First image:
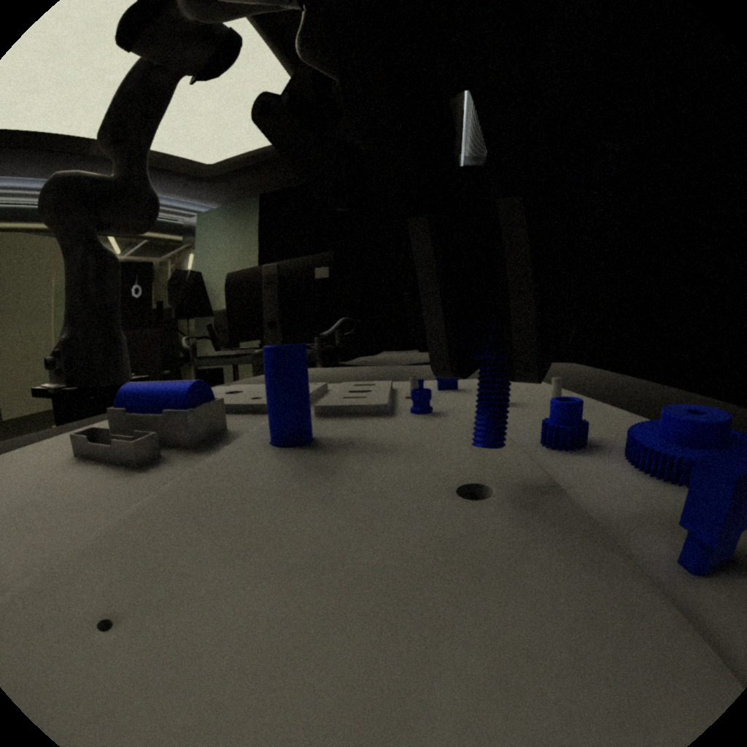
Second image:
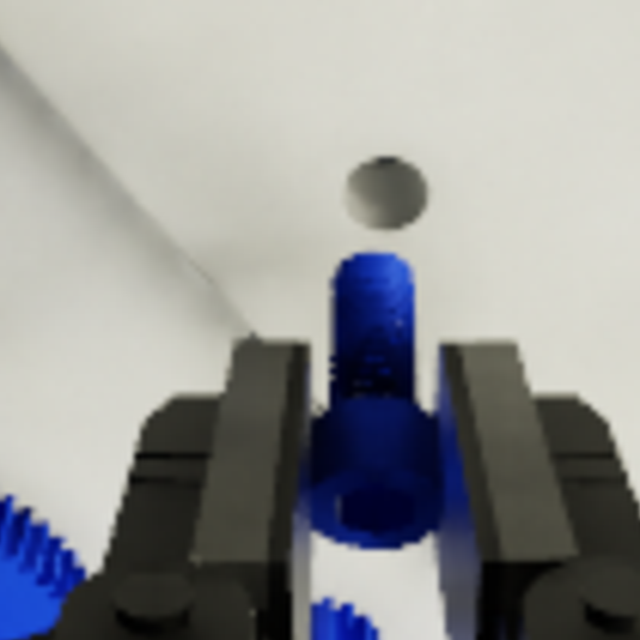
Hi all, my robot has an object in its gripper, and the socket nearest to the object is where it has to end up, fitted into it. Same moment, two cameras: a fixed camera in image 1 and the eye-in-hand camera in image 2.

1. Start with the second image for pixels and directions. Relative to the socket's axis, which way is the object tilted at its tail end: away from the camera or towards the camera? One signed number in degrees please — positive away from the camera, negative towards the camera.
10.5
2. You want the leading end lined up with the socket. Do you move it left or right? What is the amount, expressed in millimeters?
Right, 1.6 mm
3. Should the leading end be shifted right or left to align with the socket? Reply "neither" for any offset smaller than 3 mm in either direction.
neither
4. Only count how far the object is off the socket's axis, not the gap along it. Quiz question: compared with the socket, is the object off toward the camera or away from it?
Away from it
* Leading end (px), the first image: (488, 445)
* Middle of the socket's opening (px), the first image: (475, 491)
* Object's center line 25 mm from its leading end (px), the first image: (496, 339)
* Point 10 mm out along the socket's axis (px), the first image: (477, 452)
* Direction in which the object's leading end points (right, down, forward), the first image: [-0.08, 1.00, -0.03]
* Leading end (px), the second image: (372, 279)
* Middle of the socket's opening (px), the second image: (385, 195)
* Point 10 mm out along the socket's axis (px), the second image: (387, 247)
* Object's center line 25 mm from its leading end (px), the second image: (375, 480)
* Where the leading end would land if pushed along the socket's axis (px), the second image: (370, 221)
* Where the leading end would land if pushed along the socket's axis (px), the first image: (485, 487)
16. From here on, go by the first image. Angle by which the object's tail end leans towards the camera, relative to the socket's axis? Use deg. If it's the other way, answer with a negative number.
-9.7
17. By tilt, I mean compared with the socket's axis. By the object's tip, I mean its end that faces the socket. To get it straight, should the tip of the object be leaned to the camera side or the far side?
Lean it 9.7° to the far side.
